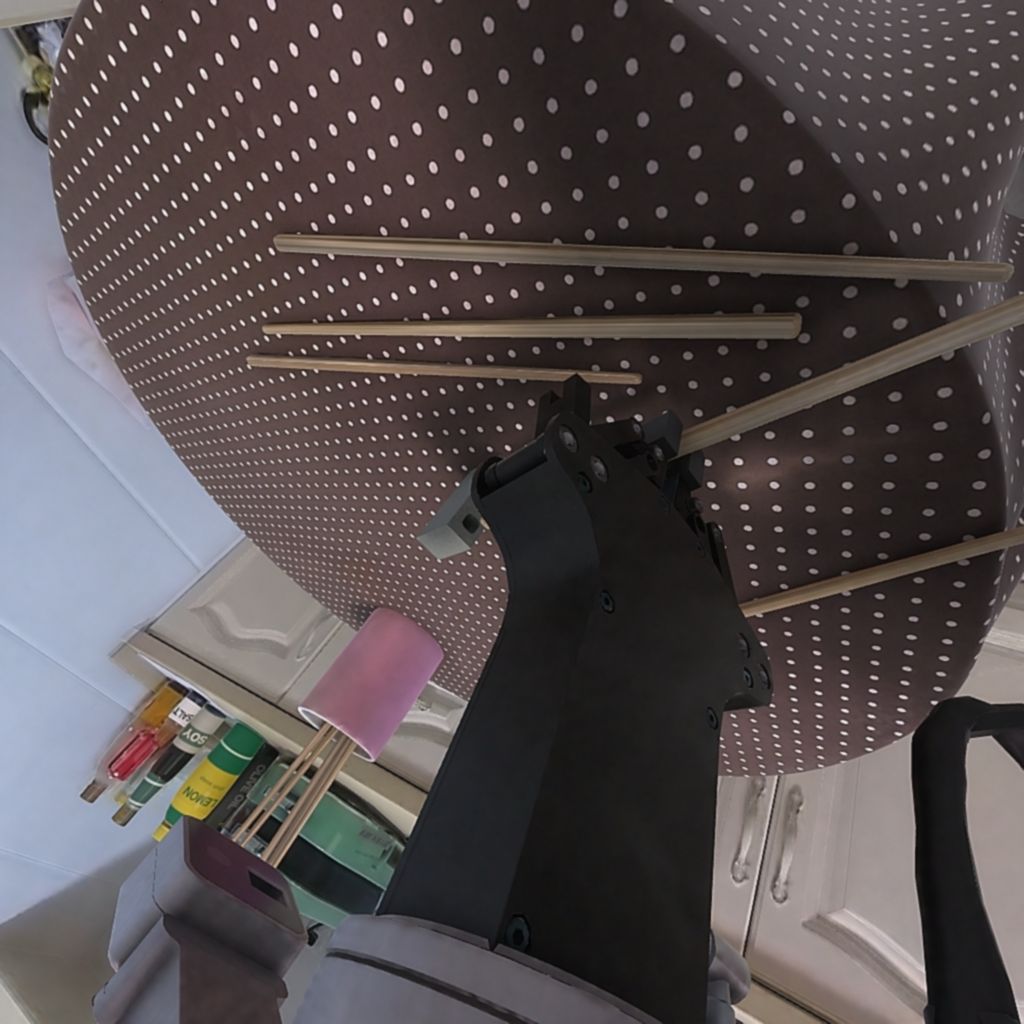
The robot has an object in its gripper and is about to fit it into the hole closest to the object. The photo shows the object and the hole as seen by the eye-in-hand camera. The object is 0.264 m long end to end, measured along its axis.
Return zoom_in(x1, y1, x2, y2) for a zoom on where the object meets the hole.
zoom_in(410, 460, 510, 560)
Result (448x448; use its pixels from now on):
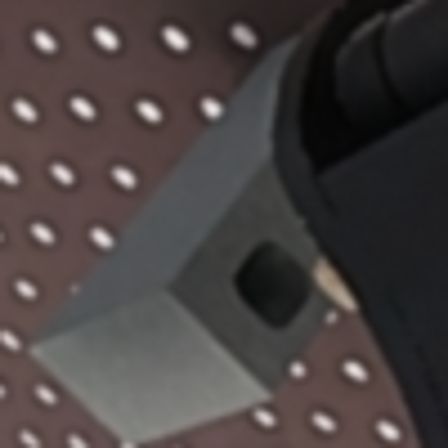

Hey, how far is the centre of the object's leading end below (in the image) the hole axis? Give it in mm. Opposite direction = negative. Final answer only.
1.7

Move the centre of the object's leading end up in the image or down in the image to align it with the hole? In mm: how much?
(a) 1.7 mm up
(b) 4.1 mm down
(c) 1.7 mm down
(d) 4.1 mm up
a

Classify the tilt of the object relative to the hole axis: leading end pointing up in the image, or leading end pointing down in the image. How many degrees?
Hard to tell from this view: probably between 15 degrees up and 14 degrees down. A closer look or another angle would help.

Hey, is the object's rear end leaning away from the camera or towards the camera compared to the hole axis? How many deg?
Hard to tell from this view: probably between 16 degrees towards and 13 degrees away. I'd look again from closer, or from another side.

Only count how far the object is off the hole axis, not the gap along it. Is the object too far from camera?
No

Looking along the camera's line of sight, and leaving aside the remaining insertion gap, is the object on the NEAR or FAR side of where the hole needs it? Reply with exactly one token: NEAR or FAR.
NEAR
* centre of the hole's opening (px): (273, 284)
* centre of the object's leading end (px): (338, 276)
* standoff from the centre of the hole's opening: 13.9 mm
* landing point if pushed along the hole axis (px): (265, 305)
